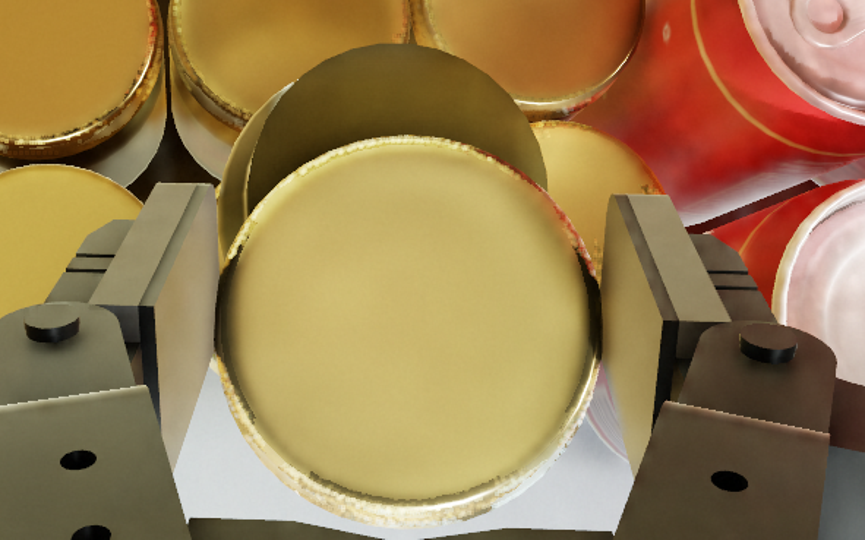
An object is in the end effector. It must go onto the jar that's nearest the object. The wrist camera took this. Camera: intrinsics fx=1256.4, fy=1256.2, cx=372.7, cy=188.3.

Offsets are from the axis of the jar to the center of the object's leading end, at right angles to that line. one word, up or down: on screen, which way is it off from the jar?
down
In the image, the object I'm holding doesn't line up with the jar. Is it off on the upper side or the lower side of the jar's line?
lower
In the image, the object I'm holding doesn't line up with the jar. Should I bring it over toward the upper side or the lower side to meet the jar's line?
upper
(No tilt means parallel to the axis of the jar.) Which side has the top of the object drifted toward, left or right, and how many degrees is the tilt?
Left, 10°
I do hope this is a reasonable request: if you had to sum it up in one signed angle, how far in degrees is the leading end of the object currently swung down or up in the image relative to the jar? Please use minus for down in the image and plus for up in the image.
-9°
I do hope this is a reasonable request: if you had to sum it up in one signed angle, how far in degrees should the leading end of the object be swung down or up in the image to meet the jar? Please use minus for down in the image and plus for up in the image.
+9°
